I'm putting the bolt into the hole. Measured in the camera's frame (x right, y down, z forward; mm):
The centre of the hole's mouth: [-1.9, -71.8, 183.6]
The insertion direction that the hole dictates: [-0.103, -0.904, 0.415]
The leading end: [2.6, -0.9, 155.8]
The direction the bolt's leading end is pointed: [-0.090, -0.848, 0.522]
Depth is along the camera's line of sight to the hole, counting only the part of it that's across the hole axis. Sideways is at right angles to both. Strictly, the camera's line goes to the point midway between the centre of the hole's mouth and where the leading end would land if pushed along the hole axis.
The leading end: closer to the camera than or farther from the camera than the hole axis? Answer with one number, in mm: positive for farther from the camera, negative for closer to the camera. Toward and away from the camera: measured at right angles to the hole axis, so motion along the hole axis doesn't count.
4.1
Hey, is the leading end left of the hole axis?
yes
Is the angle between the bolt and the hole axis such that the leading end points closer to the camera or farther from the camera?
farther
